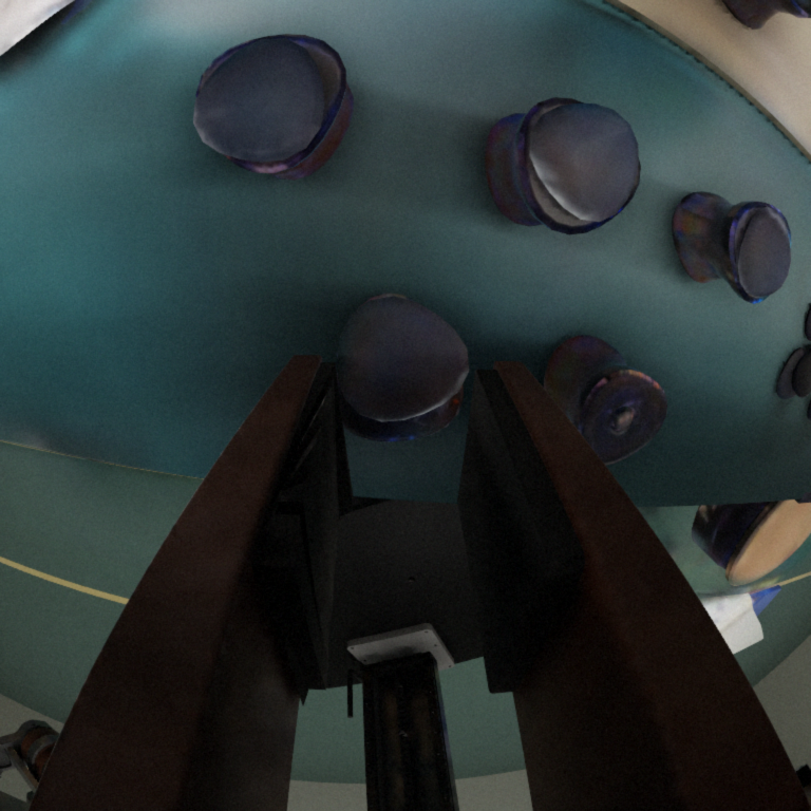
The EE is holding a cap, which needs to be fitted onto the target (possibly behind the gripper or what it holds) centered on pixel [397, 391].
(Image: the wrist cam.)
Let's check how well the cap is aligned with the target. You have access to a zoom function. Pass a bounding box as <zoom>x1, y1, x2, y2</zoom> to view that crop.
<zoom>230, 110, 630, 510</zoom>
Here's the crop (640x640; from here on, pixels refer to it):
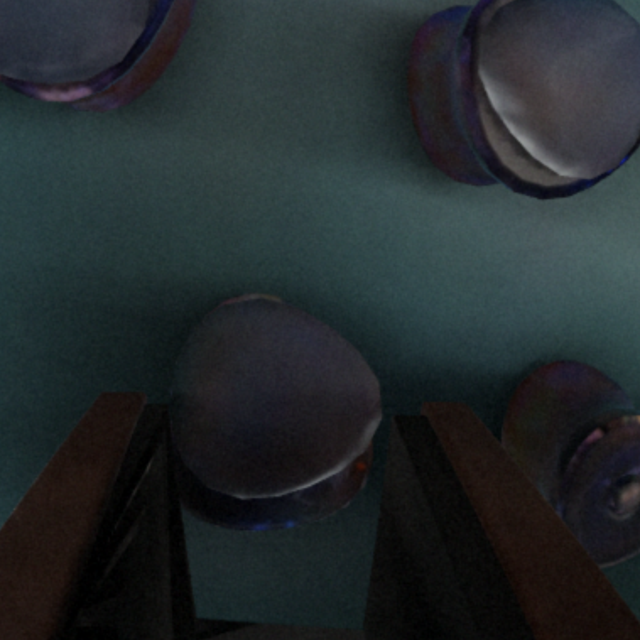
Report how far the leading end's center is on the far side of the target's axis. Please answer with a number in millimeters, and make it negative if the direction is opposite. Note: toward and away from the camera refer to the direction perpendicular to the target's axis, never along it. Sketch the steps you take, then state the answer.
Leading end at (270, 402), target at (267, 450)
Gap along the axis ≈ 5.6 mm
Pushed straight on, it lands at (267, 381)
Its miss has a component of 67.9 px nearer to the camera
Scale that way ≈ 8.73 px/mm
Offset = 67.9 / 8.73 = 7.8 mm
Final answer: -7.8
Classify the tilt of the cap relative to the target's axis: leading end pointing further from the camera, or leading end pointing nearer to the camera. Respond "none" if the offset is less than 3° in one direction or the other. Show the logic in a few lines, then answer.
If it were straight, the cap would be seen about 23° from end-on
It's seen about 21° from end-on
Its tail end leans 23 - 21 = 2° nearer to the camera, so its leading end points further from the camera
Final answer: none
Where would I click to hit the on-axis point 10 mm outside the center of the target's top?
(274, 497)
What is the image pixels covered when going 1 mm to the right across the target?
9.3
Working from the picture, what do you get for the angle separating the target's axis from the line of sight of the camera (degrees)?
27°
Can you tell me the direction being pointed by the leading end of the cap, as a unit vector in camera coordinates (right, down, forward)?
[-0.03, -0.46, 0.89]
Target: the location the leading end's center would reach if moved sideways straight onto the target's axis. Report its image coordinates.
(271, 474)
